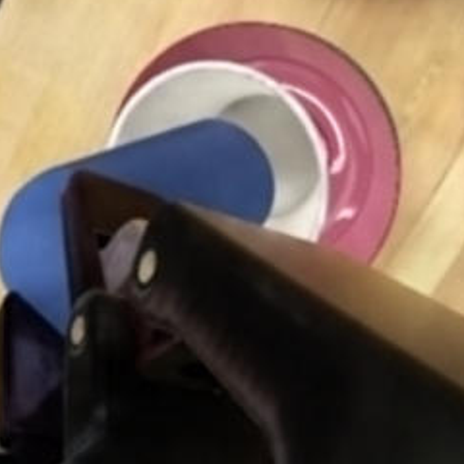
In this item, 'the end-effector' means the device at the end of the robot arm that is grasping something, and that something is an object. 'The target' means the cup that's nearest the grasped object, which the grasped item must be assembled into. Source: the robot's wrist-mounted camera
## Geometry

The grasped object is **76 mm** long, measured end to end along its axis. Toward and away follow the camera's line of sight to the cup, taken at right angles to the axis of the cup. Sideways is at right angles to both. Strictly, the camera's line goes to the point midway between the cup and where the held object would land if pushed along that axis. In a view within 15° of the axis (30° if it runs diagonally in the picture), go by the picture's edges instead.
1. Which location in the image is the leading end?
(214, 183)

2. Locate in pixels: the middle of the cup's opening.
(210, 187)

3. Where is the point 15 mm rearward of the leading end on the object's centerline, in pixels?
(193, 194)

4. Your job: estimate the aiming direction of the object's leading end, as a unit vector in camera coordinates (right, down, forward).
[0.45, -0.11, 0.88]

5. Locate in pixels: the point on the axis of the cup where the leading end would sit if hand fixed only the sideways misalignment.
(199, 192)

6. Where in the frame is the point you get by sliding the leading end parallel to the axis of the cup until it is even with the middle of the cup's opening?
(223, 177)

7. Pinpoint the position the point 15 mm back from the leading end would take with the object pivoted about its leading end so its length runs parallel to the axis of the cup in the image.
(199, 190)

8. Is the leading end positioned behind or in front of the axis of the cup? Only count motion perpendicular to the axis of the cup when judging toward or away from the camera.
in front

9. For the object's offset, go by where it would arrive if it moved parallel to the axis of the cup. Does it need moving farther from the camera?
Yes.

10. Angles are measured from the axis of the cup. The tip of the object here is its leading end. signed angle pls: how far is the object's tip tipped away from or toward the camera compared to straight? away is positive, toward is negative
-8°

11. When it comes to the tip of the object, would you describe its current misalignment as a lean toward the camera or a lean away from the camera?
Toward

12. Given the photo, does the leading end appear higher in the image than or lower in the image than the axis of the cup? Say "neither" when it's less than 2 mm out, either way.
neither
